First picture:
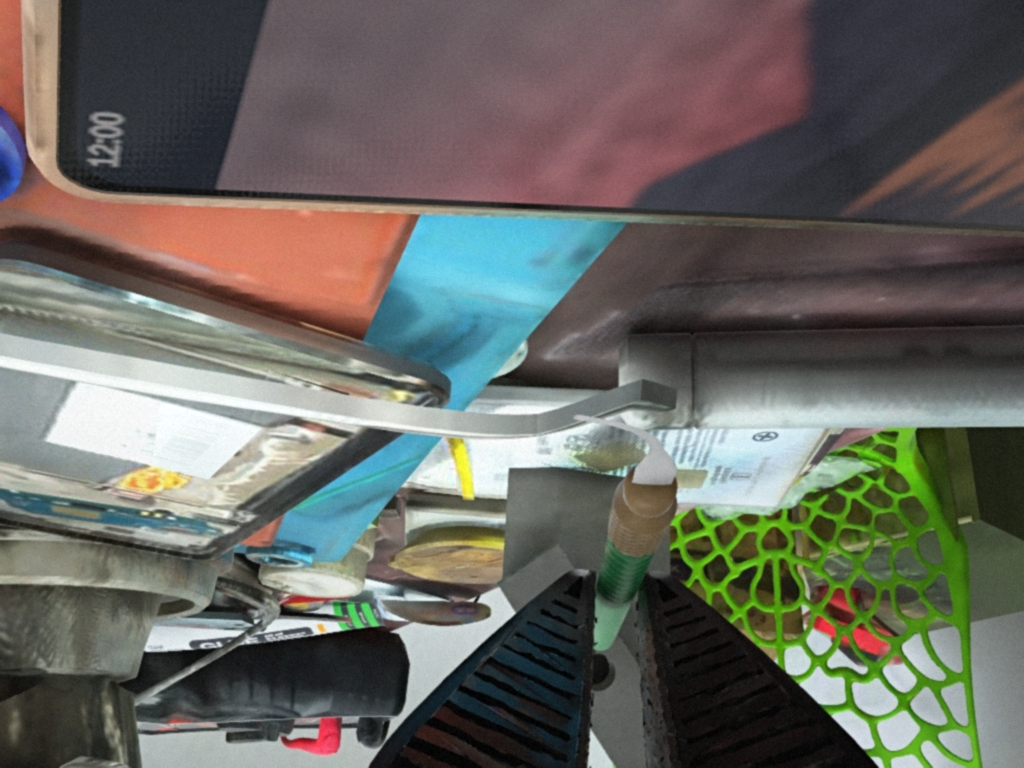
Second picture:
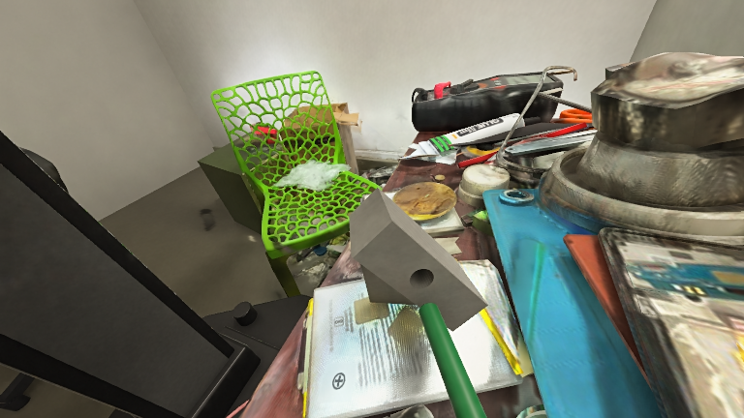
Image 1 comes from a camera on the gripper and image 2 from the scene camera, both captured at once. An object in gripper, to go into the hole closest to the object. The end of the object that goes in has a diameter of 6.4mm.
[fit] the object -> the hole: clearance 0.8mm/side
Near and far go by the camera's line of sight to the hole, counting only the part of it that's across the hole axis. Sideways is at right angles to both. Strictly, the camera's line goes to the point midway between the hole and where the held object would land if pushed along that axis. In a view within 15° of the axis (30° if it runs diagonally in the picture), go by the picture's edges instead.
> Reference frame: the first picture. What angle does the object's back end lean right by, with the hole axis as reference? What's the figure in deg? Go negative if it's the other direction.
-1

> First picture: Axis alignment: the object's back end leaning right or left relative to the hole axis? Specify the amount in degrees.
left, 1°

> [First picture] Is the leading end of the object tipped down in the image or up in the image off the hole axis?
down

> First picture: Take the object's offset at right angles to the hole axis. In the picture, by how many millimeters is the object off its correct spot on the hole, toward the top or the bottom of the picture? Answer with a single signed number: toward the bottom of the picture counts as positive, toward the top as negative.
-8.0 mm

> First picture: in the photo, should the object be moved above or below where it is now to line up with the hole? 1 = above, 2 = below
2

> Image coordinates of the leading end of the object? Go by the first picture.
[600, 636]

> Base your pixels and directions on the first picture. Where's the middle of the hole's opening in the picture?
[597, 672]

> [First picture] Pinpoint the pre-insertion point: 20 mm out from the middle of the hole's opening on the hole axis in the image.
[602, 677]

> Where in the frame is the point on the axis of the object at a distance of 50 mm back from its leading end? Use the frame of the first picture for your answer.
[610, 603]

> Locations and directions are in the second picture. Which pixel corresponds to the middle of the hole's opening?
[421, 279]

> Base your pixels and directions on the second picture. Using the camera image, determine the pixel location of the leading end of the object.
[427, 308]

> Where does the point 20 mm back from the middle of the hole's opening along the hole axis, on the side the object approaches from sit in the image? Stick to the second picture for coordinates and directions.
[445, 331]

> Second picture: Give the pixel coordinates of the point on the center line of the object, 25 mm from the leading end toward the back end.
[464, 399]

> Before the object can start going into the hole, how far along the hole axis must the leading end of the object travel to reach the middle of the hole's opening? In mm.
4.9 mm

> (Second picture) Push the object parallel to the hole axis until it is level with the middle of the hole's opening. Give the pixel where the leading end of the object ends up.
[422, 297]

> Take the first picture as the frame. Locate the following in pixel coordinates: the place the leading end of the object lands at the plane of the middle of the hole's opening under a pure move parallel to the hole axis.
[599, 636]

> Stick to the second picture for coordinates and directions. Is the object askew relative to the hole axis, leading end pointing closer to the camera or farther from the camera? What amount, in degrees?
closer, 7°
